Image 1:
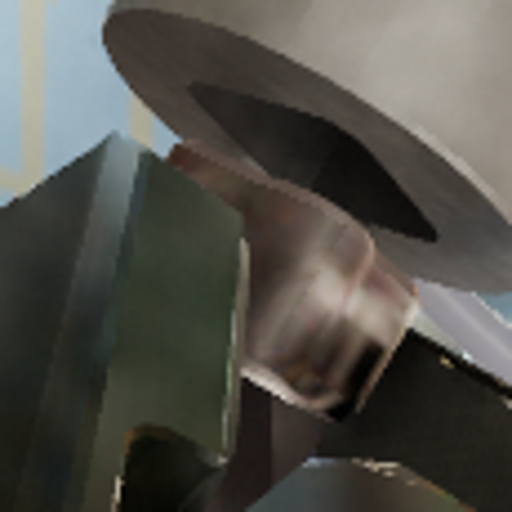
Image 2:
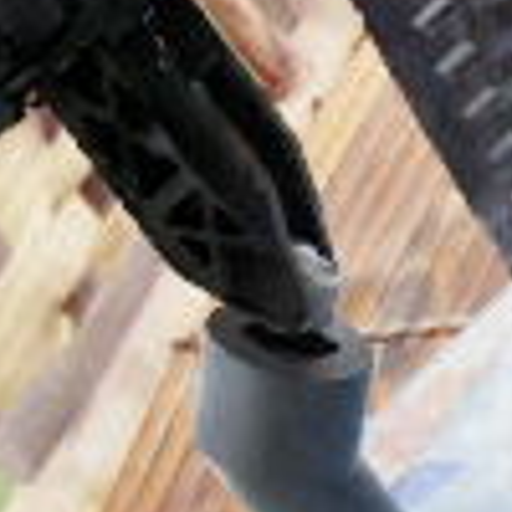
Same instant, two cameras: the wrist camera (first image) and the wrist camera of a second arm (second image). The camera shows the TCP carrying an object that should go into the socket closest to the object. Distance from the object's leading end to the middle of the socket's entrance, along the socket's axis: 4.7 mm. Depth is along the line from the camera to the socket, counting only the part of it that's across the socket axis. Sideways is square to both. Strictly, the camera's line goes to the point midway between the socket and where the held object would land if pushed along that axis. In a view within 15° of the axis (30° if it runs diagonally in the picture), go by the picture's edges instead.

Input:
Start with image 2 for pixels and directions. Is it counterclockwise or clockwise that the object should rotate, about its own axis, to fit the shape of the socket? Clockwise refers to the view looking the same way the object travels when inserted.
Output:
counterclockwise
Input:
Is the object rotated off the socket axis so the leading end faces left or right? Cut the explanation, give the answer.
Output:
left
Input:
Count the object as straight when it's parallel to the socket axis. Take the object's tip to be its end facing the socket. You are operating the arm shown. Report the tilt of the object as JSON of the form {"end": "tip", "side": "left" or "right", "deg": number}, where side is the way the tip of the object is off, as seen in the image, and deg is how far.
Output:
{"end": "tip", "side": "left", "deg": 4}
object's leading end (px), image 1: (304, 216)
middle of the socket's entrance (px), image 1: (313, 163)
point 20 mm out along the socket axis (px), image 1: (184, 378)
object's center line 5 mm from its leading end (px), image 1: (271, 270)
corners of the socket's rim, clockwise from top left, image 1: (168, 72), (348, 123), (454, 251), (285, 195)
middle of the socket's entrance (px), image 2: (290, 338)
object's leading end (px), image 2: (283, 313)
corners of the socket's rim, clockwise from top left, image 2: (232, 327), (291, 313), (348, 350), (289, 365)
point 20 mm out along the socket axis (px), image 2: (304, 248)
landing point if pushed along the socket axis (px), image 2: (279, 334)
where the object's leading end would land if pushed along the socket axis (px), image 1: (334, 166)
